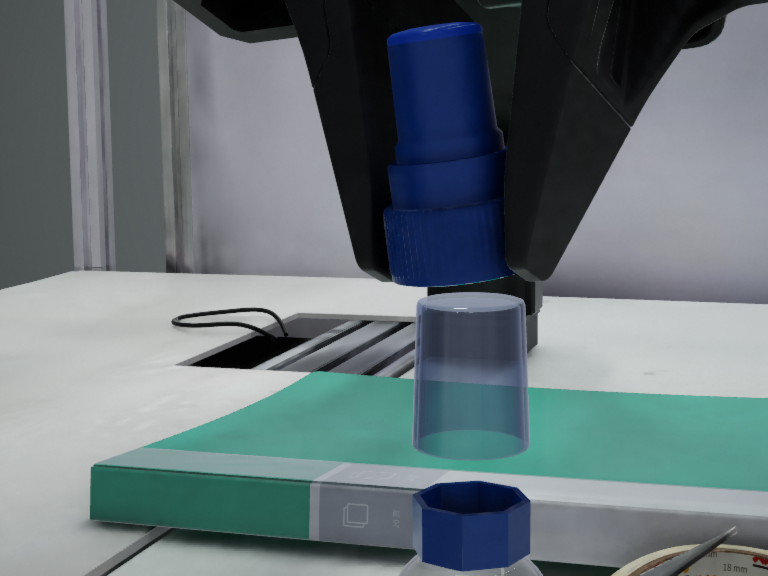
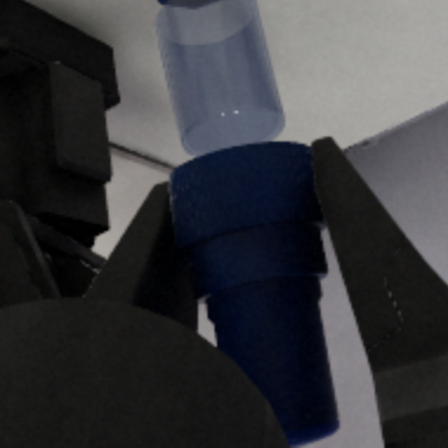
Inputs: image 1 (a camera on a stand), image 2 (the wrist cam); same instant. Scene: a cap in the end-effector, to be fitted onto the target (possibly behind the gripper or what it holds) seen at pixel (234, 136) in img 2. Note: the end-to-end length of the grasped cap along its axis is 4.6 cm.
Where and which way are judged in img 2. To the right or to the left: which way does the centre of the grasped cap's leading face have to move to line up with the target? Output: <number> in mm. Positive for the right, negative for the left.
-0.3

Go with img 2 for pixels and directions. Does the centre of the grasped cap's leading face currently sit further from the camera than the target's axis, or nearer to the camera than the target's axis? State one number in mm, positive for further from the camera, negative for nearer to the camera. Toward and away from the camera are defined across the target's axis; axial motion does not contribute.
+1.6

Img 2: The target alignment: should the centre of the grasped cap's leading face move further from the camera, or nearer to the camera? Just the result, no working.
Nearer

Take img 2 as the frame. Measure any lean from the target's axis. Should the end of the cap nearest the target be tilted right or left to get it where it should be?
left

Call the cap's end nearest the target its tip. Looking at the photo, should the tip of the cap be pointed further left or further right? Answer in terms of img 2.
It should be pointed further left.

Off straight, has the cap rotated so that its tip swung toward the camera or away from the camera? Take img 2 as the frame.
Toward the camera
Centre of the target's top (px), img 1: [470, 299]
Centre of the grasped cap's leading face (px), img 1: [466, 271]
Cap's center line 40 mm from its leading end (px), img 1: [437, 57]
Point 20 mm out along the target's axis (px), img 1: [470, 193]
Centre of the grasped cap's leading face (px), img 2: [242, 165]
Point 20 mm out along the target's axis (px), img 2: [258, 238]
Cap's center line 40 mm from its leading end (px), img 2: [282, 406]
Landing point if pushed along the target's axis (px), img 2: [236, 139]
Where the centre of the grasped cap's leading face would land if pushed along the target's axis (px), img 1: [466, 300]

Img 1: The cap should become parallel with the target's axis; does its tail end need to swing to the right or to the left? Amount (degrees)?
Right, 7°
